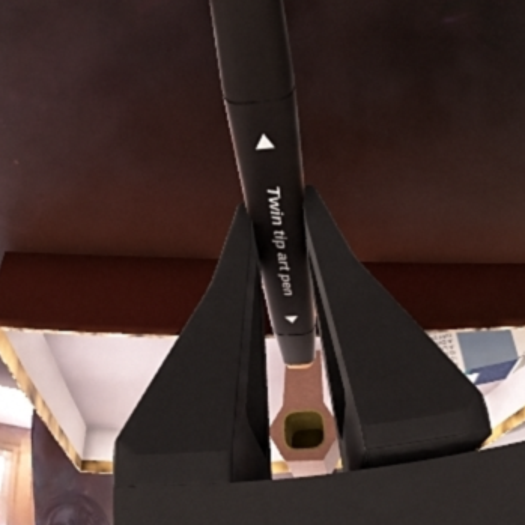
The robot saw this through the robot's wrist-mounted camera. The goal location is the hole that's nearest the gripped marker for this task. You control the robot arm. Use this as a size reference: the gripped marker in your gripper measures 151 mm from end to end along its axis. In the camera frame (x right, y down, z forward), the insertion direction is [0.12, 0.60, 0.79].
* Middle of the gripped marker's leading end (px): [299, 356]
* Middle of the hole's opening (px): [303, 429]
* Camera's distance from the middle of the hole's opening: 29.1 cm
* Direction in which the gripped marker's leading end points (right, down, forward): [0.09, 0.64, 0.76]
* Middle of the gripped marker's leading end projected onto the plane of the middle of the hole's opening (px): [316, 423]
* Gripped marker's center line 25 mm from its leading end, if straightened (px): [291, 327]
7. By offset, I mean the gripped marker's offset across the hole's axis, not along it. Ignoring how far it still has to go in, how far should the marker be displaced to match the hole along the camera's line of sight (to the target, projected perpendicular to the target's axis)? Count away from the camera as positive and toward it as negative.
-1.3 mm
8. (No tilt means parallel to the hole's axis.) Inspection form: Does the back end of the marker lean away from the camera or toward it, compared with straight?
The back end leans 3° away from the camera.
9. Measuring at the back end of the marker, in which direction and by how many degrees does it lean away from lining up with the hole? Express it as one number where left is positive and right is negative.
-3°
